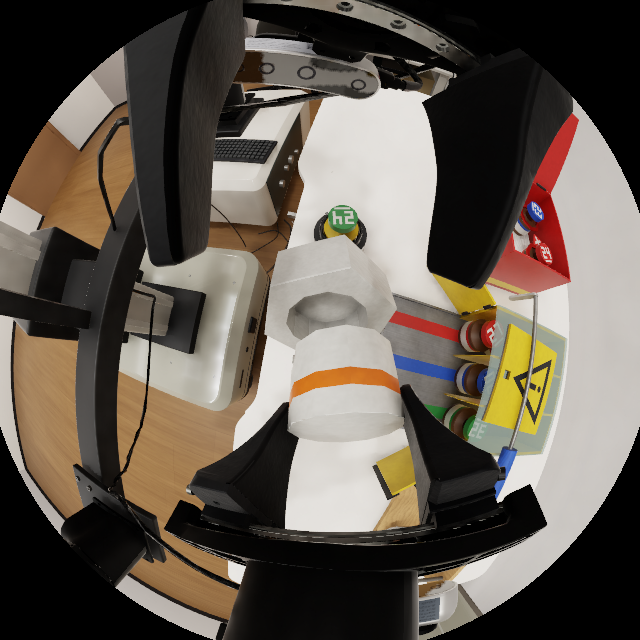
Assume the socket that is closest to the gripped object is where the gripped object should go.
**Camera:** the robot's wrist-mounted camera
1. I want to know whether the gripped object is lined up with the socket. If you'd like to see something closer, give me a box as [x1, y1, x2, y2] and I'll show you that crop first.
[240, 180, 560, 500]
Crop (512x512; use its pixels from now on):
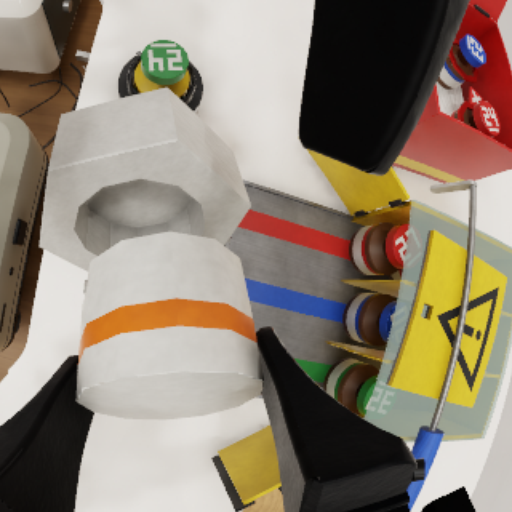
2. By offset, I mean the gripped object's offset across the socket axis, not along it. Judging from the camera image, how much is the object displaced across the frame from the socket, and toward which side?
9.1 mm toward the right
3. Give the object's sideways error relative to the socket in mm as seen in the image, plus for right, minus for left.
+9.1 mm
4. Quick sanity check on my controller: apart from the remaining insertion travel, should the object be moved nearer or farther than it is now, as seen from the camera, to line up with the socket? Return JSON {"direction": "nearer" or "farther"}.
{"direction": "farther"}
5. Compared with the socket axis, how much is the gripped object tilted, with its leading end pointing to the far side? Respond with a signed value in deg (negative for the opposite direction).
1
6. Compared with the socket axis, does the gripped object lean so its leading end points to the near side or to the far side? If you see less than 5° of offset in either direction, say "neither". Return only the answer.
neither
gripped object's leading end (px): (163, 283)
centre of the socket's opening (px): (140, 228)
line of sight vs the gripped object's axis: 58°
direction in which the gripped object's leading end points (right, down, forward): [0.00, -0.75, 0.67]
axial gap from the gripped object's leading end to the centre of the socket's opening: 40.2 mm
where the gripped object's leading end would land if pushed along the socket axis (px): (157, 209)
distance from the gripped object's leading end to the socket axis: 15.5 mm
